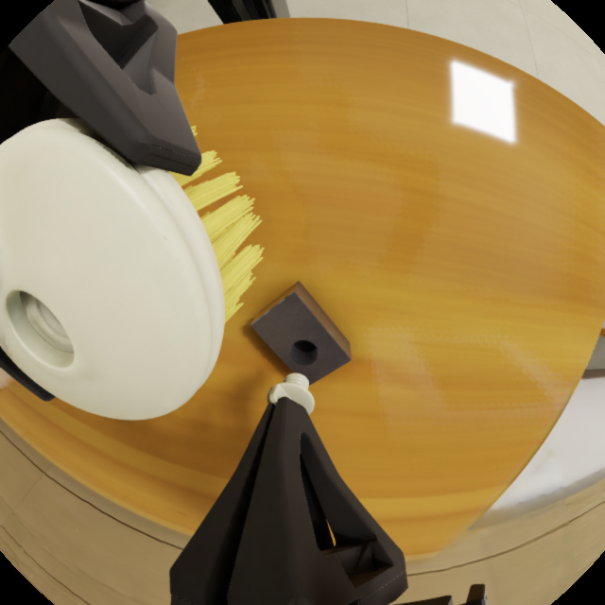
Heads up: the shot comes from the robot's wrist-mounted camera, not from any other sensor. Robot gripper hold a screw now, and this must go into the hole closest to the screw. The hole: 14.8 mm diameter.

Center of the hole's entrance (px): (303, 353)
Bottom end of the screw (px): (297, 381)
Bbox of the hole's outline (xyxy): [289, 340, 318, 365]
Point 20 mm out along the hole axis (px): (299, 375)
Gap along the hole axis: 17 mm
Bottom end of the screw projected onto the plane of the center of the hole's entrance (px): (301, 362)

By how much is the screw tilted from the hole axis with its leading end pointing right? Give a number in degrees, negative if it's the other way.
4

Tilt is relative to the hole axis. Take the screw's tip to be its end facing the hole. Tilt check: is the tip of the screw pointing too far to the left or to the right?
right

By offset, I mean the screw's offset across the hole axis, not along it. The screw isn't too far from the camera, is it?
Yes, it is.

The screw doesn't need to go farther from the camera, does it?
No, it doesn't.

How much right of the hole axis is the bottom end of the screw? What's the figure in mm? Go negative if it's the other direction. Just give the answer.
0
